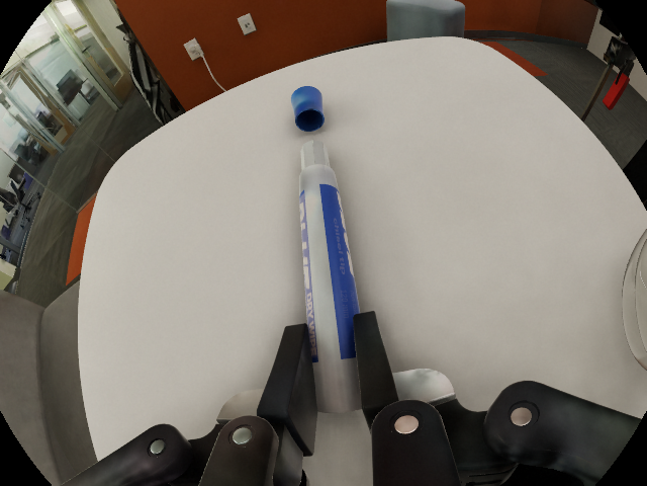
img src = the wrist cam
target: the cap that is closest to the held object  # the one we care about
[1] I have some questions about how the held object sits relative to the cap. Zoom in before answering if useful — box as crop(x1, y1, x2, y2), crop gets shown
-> crop(250, 80, 390, 220)
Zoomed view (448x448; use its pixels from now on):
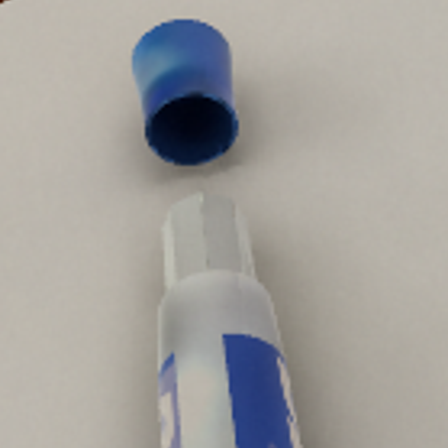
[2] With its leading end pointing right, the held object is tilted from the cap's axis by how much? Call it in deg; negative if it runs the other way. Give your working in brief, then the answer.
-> Leading end at (204, 224)
30 mm back along its center line: (221, 372)
If it were straight, that would be at (226, 377)
The difference has a component of 3.8 px left
At about 7.58 px/mm, that's 3.8 / 7.58 = 0.5 mm
Its tail end leans asin(0.5 / 30) = 1° that way, so its leading end points right
Answer: 1
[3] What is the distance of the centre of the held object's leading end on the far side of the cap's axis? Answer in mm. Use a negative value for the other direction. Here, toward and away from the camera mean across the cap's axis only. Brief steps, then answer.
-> Leading end at (204, 224), cap at (191, 129)
Gap along the axis ≈ 19.8 mm
Pushed straight in, it lands at (193, 148)
Its miss has a component of 18.4 px away from the camera
Scale that way ≈ 4.6 px/mm
Offset = 18.4 / 4.6 = 4.0 mm
Answer: 4.0
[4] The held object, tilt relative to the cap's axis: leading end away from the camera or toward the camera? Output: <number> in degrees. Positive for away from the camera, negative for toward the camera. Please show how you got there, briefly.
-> Leading end at (204, 224)
30 mm back along its center line: (221, 372)
If it were straight, that would be at (226, 377)
The difference has a component of 5.1 px toward the camera
At about 4.51 px/mm, that's 5.1 / 4.51 = 1.1 mm
Its tail end leans asin(1.1 / 30) = 2° that way, so its leading end points away from the camera
Answer: 2
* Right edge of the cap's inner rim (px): (234, 124)
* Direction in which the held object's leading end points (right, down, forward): [-0.10, -0.88, 0.47]
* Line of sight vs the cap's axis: 36°
